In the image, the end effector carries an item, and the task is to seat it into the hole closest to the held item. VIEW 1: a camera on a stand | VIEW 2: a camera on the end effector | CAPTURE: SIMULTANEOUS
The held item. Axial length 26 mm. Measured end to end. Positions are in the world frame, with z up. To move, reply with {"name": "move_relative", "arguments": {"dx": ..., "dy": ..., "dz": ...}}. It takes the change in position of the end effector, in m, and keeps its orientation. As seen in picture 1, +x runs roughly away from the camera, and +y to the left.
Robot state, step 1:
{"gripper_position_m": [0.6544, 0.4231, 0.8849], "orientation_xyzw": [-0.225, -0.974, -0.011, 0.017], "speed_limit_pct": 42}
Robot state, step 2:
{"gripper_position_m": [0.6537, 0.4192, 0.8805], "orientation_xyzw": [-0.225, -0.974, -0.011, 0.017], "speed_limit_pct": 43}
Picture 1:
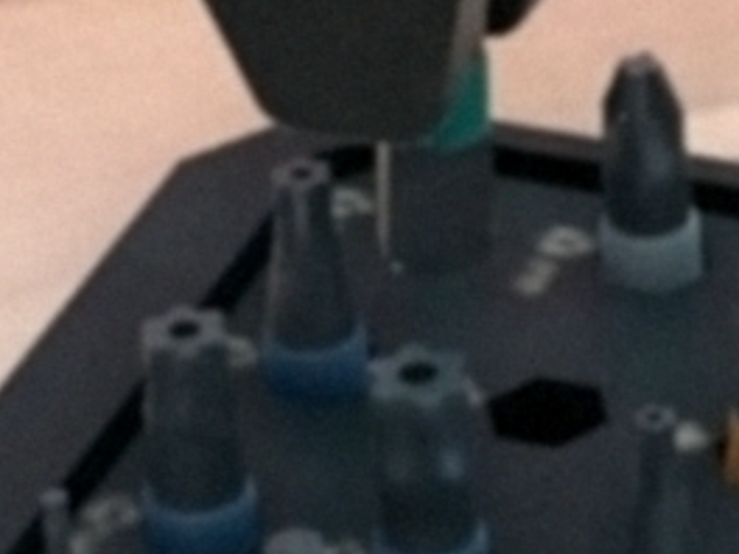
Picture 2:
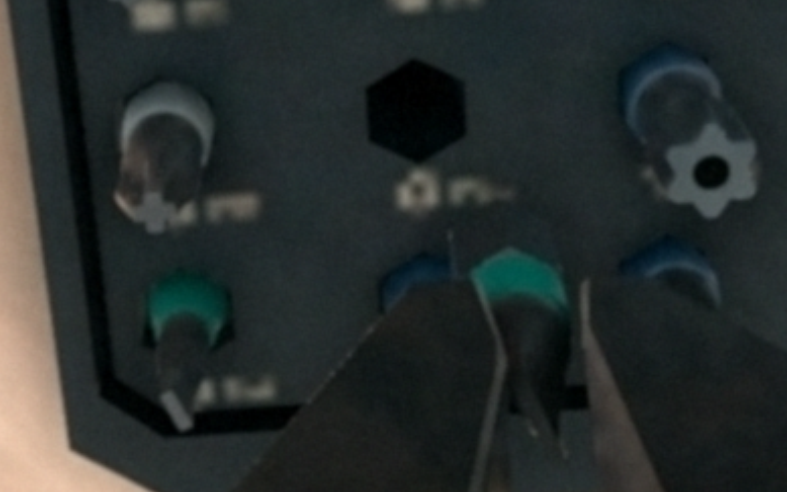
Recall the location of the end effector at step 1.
[0.6544, 0.4231, 0.8849]

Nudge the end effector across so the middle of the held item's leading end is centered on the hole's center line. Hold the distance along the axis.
{"name": "move_relative", "arguments": {"dx": 0.0018, "dy": -0.0062, "dz": 0.0000}}
